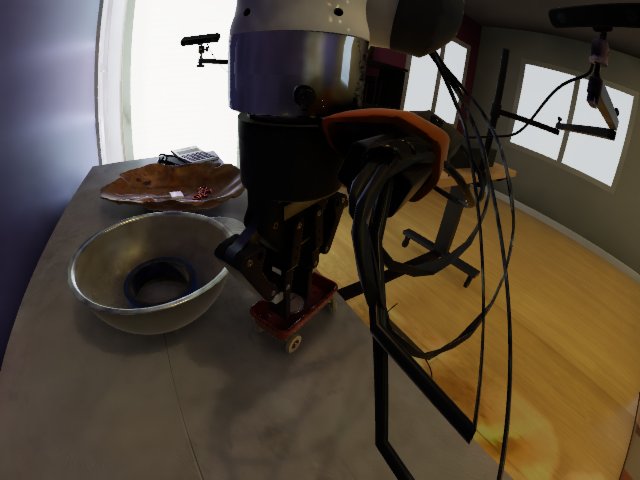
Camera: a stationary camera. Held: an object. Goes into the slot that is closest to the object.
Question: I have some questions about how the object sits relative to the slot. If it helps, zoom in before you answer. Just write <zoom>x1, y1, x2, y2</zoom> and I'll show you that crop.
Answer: <zoom>180, 230, 360, 410</zoom>
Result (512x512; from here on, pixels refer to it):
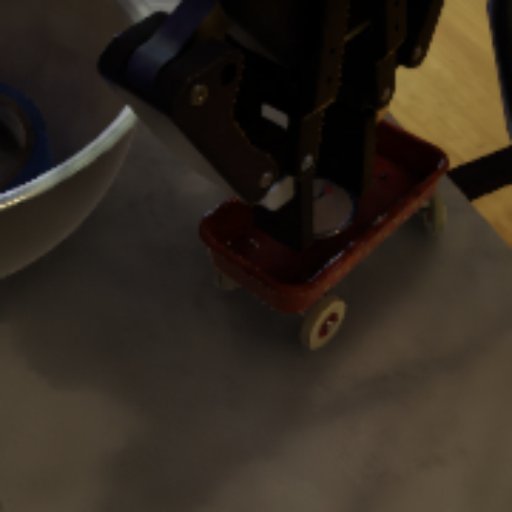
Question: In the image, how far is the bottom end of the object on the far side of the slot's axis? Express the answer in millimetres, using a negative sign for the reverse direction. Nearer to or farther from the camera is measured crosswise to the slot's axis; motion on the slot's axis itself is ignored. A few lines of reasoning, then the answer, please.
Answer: Lower end at (313, 207), slot at (332, 190)
Gap along the axis ≈ 6.4 mm
Pushed straight in, it lands at (312, 221)
Its miss has a component of 31.8 px toward the camera
Scale that way ≈ 1.85 px/mm
Offset = 31.8 / 1.85 = 17.2 mm
=> -17.2
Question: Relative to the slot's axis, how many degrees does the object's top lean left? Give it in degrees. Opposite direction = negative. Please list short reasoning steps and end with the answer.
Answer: Lower end at (313, 207)
10 mm back along its center line: (312, 187)
If it were straight, that would be at (314, 185)
The difference has a component of 1.9 px left
At about 2.96 px/mm, that's 1.9 / 2.96 = 0.6 mm
Its top leans asin(0.6 / 10) = 3° that way, so its lower end points right
=> 3
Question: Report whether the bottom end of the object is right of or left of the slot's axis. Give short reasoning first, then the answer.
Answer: Lower end at (313, 207), slot at (332, 190)
Gap along the axis ≈ 6.4 mm
Pushed straight in, it lands at (312, 221)
Its miss has a component of 17.6 px left
Scale that way ≈ 2.8 px/mm
Offset = 17.6 / 2.8 = 6.3 mm
=> left
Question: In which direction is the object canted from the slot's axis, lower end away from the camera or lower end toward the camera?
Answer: away
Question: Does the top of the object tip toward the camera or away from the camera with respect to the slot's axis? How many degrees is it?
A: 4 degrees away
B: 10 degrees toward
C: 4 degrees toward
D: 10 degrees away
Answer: C
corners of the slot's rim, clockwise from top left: (196, 227), (361, 112), (450, 156), (294, 291)
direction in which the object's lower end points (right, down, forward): [-0.05, 0.83, 0.56]
